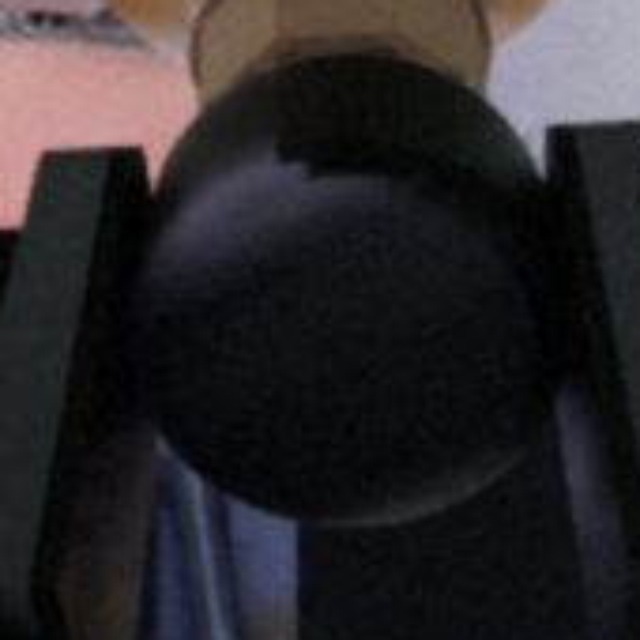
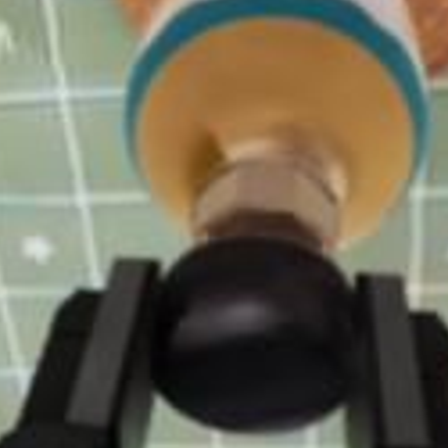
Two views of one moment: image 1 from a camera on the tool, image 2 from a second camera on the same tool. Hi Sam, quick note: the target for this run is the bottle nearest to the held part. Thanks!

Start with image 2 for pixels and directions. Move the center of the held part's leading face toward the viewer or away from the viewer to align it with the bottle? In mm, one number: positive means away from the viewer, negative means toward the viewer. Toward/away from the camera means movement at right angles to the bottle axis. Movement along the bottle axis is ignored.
0
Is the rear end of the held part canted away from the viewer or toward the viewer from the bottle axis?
Away
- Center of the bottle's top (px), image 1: (343, 150)
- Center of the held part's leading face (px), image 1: (349, 218)
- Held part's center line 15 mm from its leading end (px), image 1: (350, 335)
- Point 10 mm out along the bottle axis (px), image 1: (347, 240)
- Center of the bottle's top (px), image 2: (262, 263)
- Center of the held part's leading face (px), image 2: (258, 293)
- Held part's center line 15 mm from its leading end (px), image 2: (251, 372)
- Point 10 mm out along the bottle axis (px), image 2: (258, 300)
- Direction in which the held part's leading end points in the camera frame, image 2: [0.10, -0.68, 0.73]
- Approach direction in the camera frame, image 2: [0.11, -0.50, 0.86]
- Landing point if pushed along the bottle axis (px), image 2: (261, 264)
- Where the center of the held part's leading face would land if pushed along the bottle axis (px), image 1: (346, 147)
